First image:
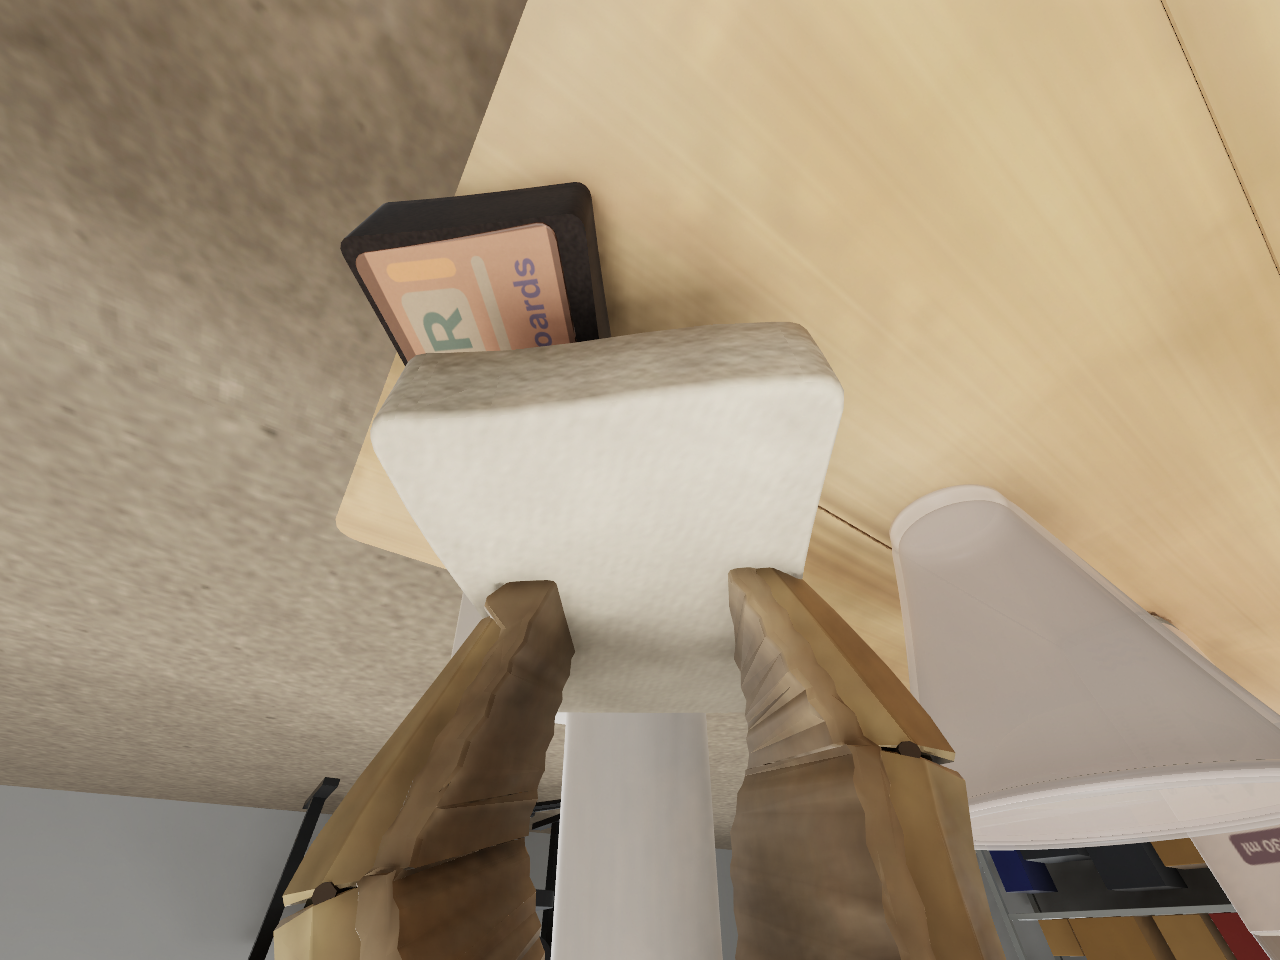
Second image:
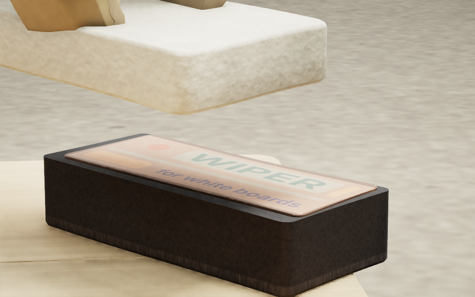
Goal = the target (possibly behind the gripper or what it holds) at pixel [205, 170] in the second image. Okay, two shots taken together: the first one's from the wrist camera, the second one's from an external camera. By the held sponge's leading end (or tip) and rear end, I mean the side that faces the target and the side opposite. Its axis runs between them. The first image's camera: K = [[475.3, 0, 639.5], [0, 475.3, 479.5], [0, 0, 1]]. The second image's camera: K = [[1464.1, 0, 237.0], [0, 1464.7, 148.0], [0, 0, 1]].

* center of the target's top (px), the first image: [528, 442]
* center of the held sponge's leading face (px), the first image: [635, 546]
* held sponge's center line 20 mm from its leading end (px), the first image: [636, 615]
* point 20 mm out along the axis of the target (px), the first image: [518, 487]
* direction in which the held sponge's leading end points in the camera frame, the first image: [-0.03, -0.68, 0.74]
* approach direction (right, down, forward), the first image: [-0.01, -0.72, 0.70]
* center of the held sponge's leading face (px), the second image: [136, 66]
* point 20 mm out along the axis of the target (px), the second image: [205, 117]
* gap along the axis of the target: 44.0 mm
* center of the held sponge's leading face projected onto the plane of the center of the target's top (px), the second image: [138, 187]
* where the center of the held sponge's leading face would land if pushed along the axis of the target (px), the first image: [634, 435]
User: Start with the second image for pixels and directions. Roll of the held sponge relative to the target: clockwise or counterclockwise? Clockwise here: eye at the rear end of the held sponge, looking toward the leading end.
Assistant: counterclockwise
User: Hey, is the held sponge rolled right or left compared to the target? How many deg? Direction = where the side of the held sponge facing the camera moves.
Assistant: right, 2°
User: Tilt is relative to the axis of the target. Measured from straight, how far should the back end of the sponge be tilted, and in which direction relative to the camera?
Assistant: 3°, away from the camera
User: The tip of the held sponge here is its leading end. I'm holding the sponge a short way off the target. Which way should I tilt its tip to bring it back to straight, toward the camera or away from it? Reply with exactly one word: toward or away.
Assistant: toward
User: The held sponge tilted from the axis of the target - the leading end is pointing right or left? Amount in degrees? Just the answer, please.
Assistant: left, 1°
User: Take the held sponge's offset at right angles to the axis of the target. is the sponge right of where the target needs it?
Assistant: no
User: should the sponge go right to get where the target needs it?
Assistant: yes
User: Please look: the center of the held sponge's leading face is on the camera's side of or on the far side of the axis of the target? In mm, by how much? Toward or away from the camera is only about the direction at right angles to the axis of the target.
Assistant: camera's side, 24.3 mm
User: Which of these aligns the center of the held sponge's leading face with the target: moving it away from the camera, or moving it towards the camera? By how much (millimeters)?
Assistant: away, 24.3 mm
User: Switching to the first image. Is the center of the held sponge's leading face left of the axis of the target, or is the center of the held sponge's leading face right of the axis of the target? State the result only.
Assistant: right
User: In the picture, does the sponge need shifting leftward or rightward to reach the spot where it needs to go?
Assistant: It needs shifting leftward.
